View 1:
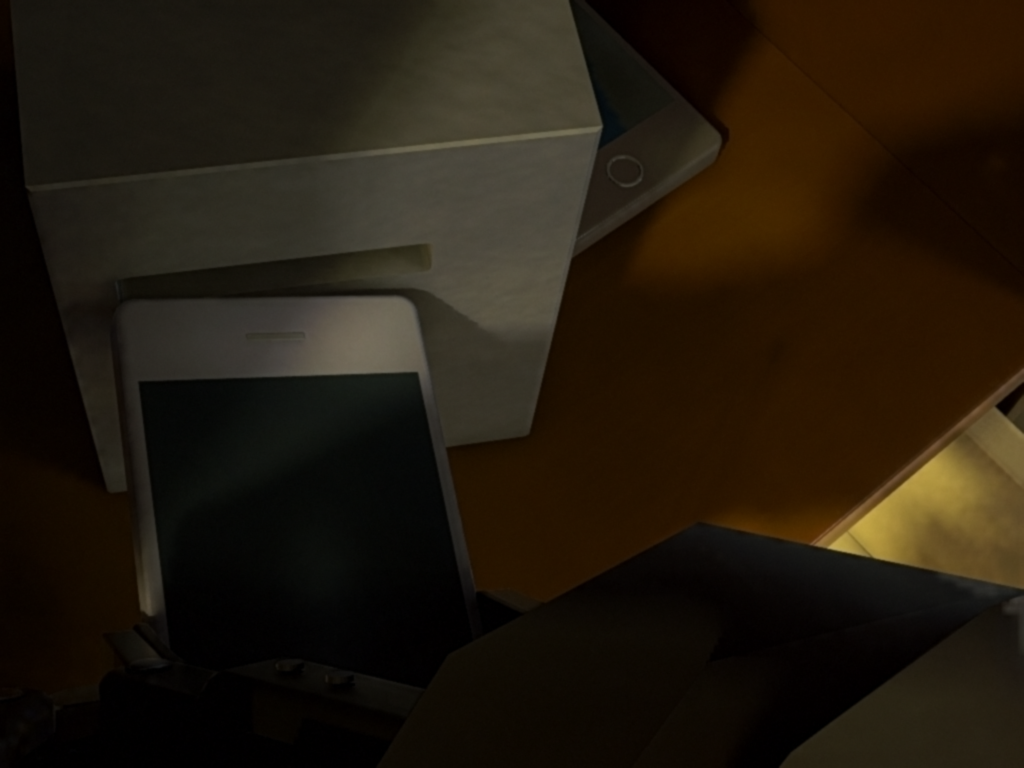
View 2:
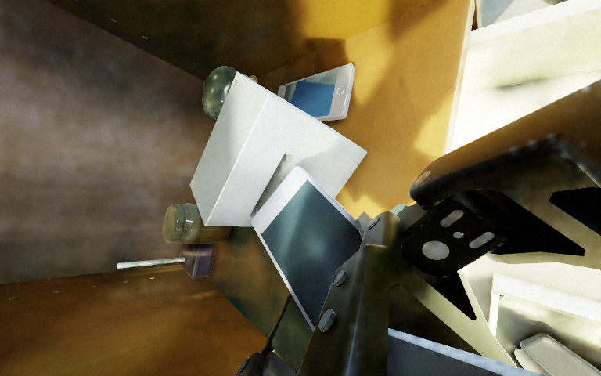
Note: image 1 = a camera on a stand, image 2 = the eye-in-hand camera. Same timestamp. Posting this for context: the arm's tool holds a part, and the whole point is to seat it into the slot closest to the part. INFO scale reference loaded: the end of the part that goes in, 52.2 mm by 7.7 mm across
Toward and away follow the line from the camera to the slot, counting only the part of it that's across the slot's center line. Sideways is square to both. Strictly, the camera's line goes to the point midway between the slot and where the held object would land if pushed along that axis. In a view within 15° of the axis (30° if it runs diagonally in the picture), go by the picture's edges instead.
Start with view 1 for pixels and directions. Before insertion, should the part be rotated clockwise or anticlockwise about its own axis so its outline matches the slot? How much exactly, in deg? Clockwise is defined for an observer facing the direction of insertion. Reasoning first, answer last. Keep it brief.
Across its leading end, its midline runs from [116, 306] to [405, 304]
Matched to the slot, that would run from [116, 324] to [411, 286]
So it's rolled about 13° clockwise
Answer: Anticlockwise, 13 degrees

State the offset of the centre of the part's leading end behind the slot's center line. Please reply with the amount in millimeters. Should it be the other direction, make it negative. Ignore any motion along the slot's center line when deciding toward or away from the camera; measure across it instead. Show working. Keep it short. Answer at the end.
View 1: leading end at [265, 305], slot at [277, 274]
View 2: leading end at [275, 194], slot at [271, 187]
Let g be the gap along the axis, d the offset away from view 1's camera, and s the offset to the right in view 1
s ≈ -2.7 mm
In view 1 it looks 4.8 mm out along the axis: 0.85 g + 0.52 d = 4.8
In view 2 it looks -0.2 mm across the axis (right is positive): 0.57 d + 0.82 s = -0.2
Solving: g = 3.5 mm, d = 3.5 mm
Answer: +3.5

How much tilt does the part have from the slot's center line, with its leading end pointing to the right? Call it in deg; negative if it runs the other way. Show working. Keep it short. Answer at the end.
Leading end at [265, 305]
50 mm back along its center line: [310, 574]
If it were straight, that would be at [307, 575]
The difference has a component of 3.1 px to the right
At about 6.4 px/mm, that's 3.1 / 6.4 = 0.5 mm
Its back end leans asin(0.5 / 50) = 1° that way, so its leading end points to the left
Answer: -1

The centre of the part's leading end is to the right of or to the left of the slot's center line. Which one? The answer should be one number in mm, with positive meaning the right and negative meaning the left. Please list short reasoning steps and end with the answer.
Leading end at [265, 305], slot at [277, 274]
Gap along the axis ≈ 3.5 mm
Pushed straight in, it lands at [263, 287]
Its miss has a component of 16.1 px to the left
Scale that way ≈ 5.9 px/mm
Offset = 16.1 / 5.9 = 2.7 mm
Answer: -2.7
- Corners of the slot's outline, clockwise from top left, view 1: [114, 279], [433, 242], [430, 270], [120, 307]
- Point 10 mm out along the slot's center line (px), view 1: [285, 325]
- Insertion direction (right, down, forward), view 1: [-0.20, -0.87, 0.45]
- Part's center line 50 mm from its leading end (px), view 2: [317, 248]
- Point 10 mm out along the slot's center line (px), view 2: [277, 196]
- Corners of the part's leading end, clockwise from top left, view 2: [295, 164], [302, 168], [257, 221], [249, 219]
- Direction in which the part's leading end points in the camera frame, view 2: [-0.53, -0.57, 0.62]
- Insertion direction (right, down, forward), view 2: [-0.53, -0.58, 0.62]
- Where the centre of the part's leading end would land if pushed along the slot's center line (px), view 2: [273, 191]
